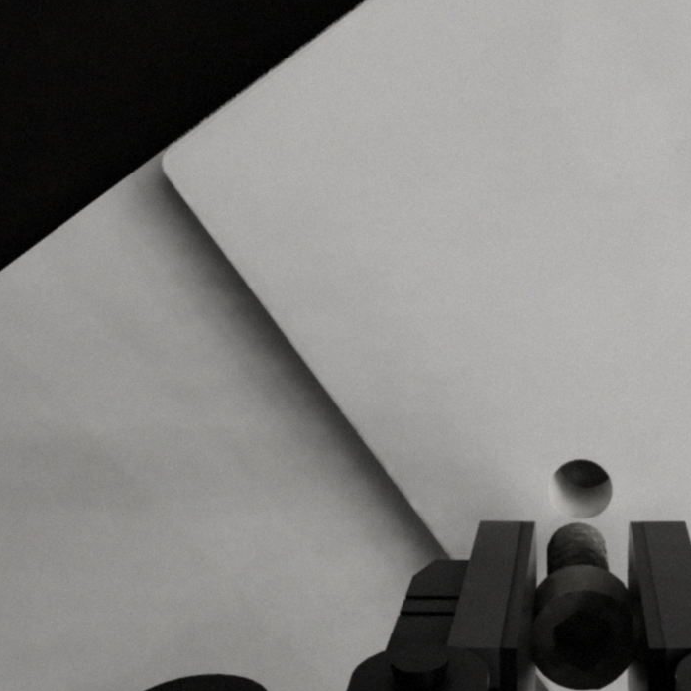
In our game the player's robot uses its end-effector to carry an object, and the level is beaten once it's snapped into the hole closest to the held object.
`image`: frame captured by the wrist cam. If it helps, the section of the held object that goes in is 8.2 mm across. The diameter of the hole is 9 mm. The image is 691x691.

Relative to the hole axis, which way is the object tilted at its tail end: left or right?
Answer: Right
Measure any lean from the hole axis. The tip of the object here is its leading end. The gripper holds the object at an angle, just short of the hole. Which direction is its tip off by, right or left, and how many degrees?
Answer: Left, 5.5 degrees
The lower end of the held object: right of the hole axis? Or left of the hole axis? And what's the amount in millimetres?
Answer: 1 mm right
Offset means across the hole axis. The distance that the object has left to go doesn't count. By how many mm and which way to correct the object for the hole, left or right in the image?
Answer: 1 mm left
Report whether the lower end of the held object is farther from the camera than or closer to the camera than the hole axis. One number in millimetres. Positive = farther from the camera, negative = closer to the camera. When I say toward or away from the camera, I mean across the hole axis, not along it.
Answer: 4
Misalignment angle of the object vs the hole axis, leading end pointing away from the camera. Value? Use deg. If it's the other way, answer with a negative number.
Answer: 1.4
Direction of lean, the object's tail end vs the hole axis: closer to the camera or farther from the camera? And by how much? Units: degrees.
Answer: 1.4° closer
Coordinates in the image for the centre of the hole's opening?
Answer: [580, 489]
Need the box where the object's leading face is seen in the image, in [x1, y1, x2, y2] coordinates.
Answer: [547, 522, 606, 578]
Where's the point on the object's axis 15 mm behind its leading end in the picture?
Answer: [579, 594]
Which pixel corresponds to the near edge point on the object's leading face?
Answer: [582, 522]
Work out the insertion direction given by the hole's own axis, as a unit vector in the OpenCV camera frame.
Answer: [0.06, -0.18, 0.98]
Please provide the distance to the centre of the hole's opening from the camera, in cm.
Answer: 18.9 cm
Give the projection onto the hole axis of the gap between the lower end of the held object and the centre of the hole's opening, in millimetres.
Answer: 12
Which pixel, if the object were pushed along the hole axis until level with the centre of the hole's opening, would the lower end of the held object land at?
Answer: [582, 518]
